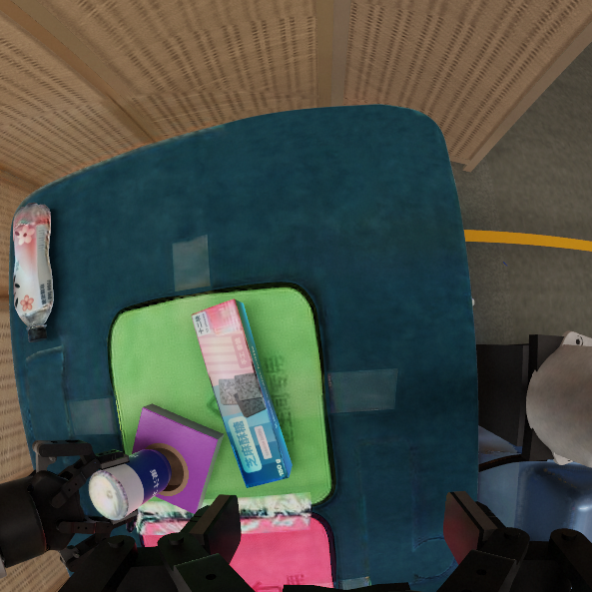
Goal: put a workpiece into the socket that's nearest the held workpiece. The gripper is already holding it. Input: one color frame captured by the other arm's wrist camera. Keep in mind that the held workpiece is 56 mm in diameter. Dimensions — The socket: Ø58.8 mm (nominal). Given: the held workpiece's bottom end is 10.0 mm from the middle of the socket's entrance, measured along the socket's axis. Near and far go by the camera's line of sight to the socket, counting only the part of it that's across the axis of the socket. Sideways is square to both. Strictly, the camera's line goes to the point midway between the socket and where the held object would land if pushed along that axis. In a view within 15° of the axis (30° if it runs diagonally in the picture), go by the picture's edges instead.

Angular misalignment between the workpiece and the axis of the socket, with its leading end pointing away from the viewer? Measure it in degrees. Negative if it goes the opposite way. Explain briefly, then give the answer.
If it were straight, the workpiece would be seen about 33° from end-on
It's seen about 40° from end-on
Its rear end leans 40 - 33 = 7° away from the viewer, so its leading end points toward the viewer
So: -7
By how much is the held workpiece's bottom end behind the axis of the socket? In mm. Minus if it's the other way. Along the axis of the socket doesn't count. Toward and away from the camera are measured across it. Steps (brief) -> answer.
Leading end at (155, 468), socket at (162, 470)
Gap along the axis ≈ 10.0 mm
Pushed straight in, it lands at (158, 465)
Its miss has a component of 0.9 px away from the viewer
Scale that way ≈ 0.64 px/mm
Offset = 0.9 / 0.64 = 1.4 mm
So: 1.4
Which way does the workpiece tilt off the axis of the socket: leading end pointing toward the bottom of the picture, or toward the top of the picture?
down
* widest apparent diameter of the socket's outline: 46 px
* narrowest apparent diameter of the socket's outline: 37 px
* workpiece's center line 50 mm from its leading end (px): (132, 481)
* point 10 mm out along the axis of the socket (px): (159, 472)
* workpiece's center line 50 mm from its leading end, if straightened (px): (137, 482)
